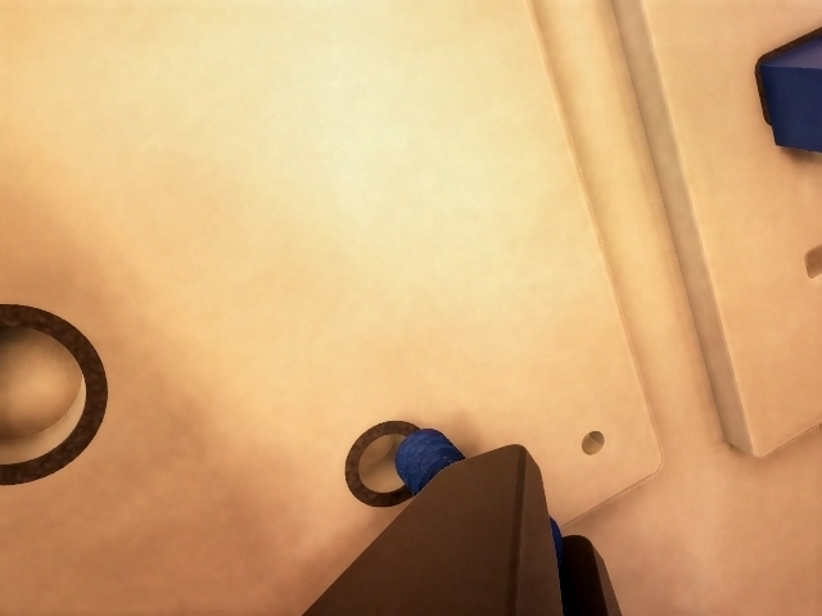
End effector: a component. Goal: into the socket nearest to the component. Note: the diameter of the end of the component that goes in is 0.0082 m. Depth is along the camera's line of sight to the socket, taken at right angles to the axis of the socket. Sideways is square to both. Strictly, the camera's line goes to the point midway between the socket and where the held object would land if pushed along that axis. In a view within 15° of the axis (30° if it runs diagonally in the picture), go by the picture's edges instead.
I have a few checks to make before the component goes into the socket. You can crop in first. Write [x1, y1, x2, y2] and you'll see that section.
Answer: [350, 350, 550, 550]
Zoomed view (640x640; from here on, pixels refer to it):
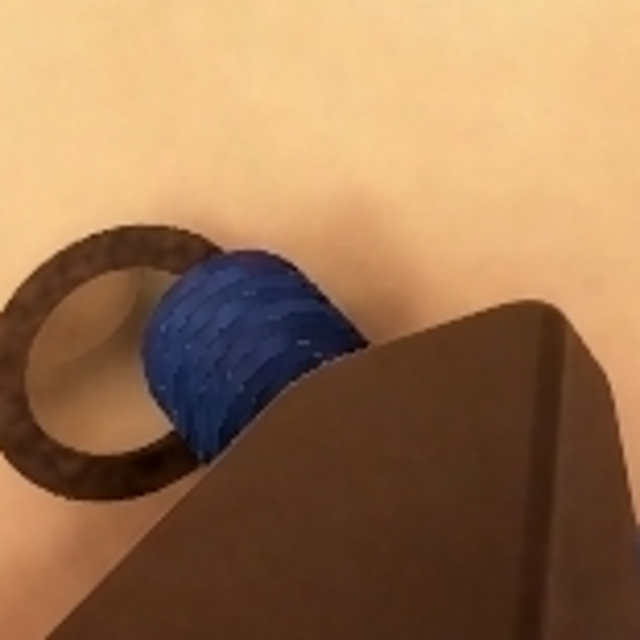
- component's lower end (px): (228, 335)
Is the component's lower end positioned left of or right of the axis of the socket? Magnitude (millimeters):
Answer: right, 4.1 mm
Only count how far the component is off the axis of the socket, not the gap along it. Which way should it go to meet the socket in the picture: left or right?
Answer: Left
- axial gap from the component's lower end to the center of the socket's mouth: 1.1 mm
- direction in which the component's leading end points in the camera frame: [-0.35, -0.29, 0.89]
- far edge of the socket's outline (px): (184, 431)
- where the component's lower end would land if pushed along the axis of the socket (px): (219, 325)
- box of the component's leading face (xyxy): [136, 245, 318, 424]
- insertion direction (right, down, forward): [-0.36, -0.26, 0.90]
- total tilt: 2°
